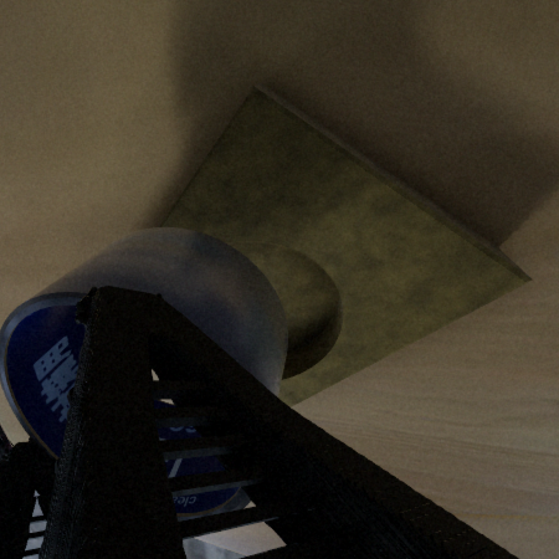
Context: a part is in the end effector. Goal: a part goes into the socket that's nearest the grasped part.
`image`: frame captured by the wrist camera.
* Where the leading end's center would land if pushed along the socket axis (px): x=195, y=276
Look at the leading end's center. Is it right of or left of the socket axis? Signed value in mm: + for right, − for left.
-28
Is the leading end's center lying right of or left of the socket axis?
Left
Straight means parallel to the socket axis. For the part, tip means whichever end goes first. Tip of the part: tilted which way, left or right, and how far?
5° to the right
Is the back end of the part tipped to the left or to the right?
left
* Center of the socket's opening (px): x=241, y=320
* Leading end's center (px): x=168, y=332
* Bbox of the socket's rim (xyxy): [160, 240, 343, 383]
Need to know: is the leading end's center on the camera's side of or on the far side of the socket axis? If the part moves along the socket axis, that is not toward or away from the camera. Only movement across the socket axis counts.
Camera's side
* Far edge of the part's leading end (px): x=150, y=401
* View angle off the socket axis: 33°
